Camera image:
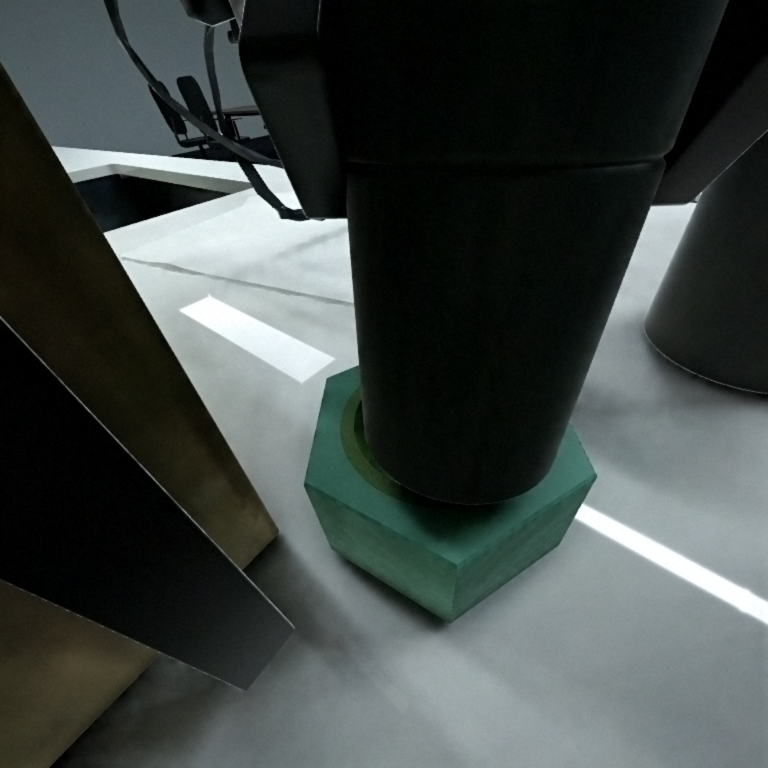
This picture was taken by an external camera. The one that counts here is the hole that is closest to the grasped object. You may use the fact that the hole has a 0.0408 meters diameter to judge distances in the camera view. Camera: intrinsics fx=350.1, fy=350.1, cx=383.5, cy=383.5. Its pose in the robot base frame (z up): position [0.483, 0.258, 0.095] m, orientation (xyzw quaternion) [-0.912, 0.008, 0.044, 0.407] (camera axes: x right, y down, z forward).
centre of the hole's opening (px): [438, 416]
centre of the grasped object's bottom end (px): [456, 427]
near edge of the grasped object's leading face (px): [455, 505]
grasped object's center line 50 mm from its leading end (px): [495, 121]
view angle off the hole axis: 43°
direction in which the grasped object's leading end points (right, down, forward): [0.03, 0.81, 0.58]
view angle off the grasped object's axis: 48°
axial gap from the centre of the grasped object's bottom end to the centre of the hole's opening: 7.7 mm
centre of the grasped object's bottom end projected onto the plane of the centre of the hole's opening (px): [454, 450]
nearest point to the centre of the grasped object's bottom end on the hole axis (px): [438, 393]

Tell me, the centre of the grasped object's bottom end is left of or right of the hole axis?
right

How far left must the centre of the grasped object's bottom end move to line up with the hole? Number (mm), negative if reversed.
+4.0

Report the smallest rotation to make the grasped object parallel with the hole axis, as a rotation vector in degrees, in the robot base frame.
[6, -3, 0]

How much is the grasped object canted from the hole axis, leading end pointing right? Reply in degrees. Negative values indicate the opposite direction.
-3

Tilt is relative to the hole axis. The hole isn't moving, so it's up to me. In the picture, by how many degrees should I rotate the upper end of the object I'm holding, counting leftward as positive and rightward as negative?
3°

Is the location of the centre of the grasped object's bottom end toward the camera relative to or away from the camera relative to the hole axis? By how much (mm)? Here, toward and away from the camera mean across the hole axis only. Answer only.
toward, 9.6 mm

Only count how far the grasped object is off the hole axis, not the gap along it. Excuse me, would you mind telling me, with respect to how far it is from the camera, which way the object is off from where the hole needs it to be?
Too near the camera

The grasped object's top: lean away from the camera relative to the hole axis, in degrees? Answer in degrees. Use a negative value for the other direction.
+7

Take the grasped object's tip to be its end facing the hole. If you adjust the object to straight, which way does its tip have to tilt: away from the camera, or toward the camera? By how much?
Away from the camera, 7 degrees

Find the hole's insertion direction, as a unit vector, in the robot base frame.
[0.00, 0.00, -1.00]

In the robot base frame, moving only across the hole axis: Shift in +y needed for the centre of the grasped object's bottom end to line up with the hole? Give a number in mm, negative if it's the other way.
+10.1

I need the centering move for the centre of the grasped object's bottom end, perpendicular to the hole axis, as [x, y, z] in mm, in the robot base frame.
[-2.6, 10.1, 0.0]
